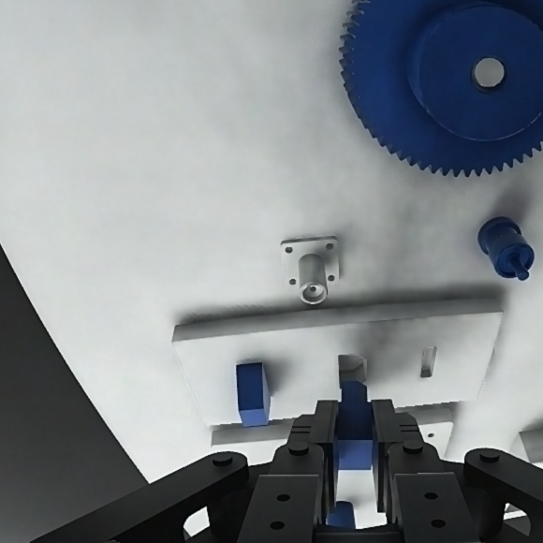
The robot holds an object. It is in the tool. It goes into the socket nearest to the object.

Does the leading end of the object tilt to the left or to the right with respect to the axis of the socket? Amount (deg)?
right, 6.1 degrees

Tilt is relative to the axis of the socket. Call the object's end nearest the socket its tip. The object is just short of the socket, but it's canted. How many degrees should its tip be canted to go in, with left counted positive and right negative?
+6.1°

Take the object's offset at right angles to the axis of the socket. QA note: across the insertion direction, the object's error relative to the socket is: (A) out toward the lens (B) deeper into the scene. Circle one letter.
B

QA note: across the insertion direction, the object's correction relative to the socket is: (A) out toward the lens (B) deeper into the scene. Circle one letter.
A

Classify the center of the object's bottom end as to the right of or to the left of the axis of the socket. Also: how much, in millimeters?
left, 1 mm

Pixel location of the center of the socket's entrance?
(352, 371)

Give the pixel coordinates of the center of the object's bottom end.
(353, 395)

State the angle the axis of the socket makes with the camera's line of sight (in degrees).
49.2 degrees

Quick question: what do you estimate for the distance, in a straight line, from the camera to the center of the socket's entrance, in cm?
17.3 cm

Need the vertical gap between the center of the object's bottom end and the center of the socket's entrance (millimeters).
7 mm

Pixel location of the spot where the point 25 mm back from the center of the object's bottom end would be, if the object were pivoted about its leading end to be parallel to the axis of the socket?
(362, 453)

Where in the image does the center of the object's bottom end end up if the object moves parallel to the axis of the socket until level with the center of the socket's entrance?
(351, 380)
